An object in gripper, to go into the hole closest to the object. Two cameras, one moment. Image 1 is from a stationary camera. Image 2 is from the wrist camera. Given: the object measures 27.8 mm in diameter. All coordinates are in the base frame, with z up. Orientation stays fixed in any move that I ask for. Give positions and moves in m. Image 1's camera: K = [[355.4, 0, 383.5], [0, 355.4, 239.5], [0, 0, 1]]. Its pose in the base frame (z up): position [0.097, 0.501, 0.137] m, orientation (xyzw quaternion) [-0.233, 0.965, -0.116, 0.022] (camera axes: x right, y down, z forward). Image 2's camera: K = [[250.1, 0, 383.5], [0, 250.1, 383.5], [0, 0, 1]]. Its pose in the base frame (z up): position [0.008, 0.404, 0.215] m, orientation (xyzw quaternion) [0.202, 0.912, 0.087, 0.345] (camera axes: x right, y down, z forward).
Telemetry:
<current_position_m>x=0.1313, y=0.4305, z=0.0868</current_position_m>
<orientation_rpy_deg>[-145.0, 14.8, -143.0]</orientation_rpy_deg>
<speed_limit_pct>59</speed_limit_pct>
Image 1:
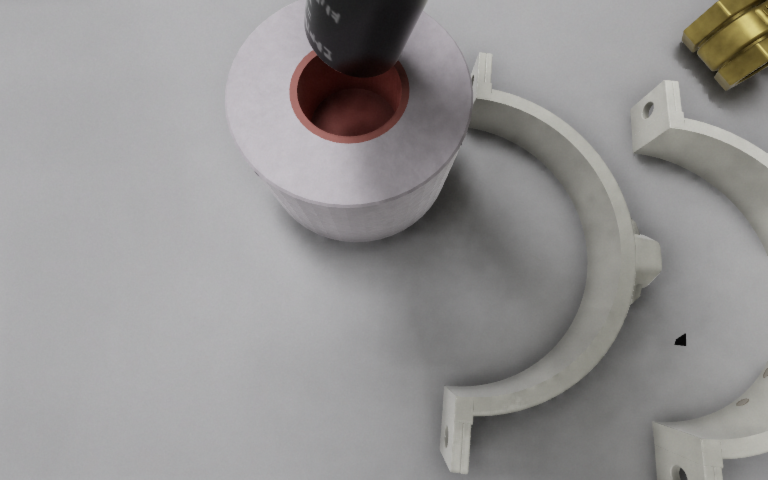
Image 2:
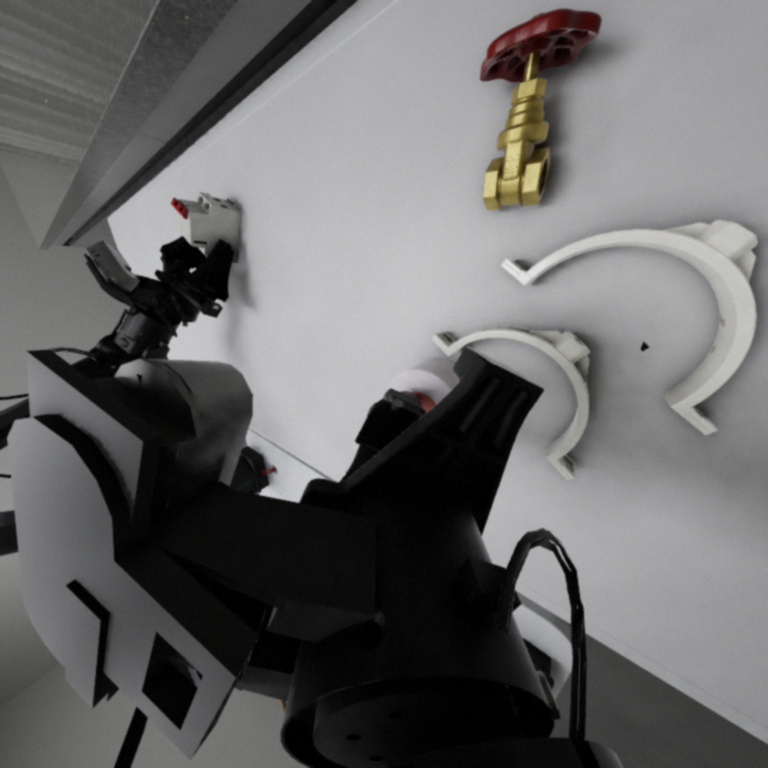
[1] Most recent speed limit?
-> 59%
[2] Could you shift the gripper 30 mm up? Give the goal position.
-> x=0.1313, y=0.4305, z=0.1168
